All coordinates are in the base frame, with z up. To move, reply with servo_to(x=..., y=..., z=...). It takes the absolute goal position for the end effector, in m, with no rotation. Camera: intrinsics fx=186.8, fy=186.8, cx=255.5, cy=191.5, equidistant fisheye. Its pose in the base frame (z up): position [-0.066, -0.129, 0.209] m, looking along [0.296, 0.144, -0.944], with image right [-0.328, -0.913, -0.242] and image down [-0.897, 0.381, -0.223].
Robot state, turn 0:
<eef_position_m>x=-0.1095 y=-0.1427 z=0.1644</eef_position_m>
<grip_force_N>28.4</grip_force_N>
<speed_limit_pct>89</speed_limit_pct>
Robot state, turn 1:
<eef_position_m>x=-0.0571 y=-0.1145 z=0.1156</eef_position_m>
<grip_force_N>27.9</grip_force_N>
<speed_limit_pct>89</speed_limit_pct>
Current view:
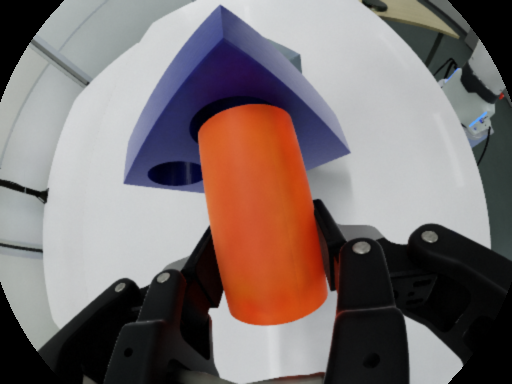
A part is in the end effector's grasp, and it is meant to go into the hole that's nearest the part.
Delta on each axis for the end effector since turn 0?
x=0.0524 y=0.0282 z=-0.0488
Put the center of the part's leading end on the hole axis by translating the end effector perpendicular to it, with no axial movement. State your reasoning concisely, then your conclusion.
Now at x=-0.0571 y=-0.1145 z=0.1156
Move by x=0.0009 y=0.0048 z=-0.0013
x: -0.0571 + 0.0009 = -0.0562
y: -0.1145 + 0.0048 = -0.1097
z: 0.1156 - 0.0013 = 0.1143
So: servo_to(x=-0.0562, y=-0.1097, z=0.1143)
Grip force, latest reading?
27.9 N
